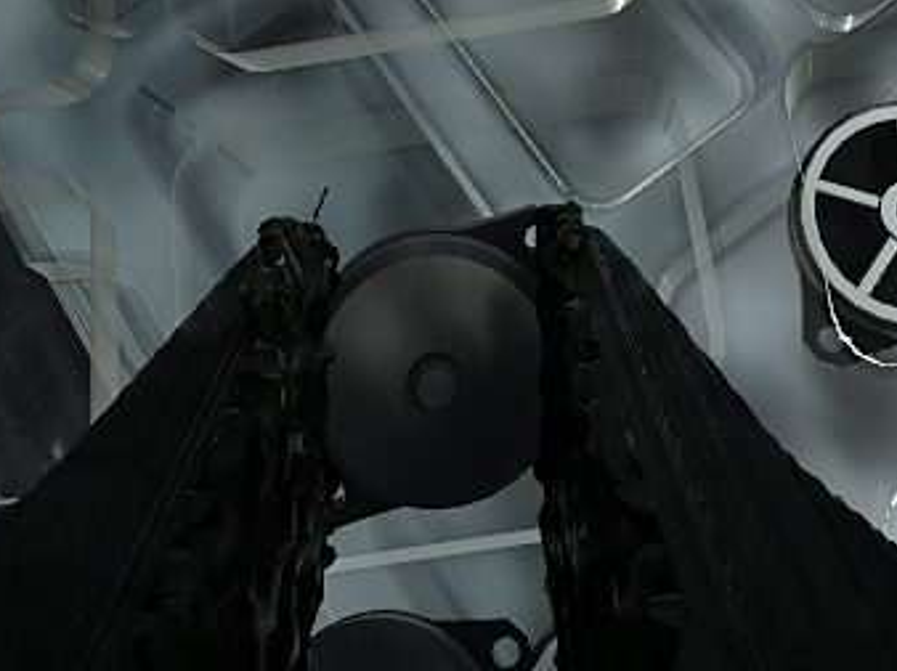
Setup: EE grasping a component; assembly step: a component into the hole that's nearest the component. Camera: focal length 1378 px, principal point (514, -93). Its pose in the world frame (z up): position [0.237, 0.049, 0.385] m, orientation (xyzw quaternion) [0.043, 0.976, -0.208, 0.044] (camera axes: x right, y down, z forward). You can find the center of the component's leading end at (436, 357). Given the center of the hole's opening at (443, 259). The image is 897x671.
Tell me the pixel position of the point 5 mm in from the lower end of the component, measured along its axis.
(436, 374)
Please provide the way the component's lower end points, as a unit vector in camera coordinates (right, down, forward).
[-0.06, 0.09, 0.99]
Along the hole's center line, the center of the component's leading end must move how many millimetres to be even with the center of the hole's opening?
Can't tell exactly from nearly end-on: about 0 to 9 mm. A look from the side would settle it.
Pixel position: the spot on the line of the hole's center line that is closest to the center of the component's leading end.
(434, 248)
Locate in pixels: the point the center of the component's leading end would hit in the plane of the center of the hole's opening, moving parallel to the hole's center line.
(446, 364)
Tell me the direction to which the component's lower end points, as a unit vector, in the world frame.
[0.13, -0.33, -0.94]
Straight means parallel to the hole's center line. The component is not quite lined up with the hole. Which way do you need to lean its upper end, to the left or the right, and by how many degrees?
To the left, 9°
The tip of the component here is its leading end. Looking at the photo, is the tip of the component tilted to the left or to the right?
To the left.
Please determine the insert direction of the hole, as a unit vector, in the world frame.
[0.00, 0.00, -1.00]
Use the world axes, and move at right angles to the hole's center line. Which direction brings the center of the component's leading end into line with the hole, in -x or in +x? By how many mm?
-x, 0.2 mm
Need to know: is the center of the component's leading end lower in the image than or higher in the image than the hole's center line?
lower
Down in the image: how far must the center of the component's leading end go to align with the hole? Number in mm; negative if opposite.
-7.9
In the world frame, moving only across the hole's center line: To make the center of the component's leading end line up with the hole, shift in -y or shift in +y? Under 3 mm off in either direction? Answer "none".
-y
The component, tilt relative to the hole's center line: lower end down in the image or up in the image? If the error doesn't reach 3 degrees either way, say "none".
up
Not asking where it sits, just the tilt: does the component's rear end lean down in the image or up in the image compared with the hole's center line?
down
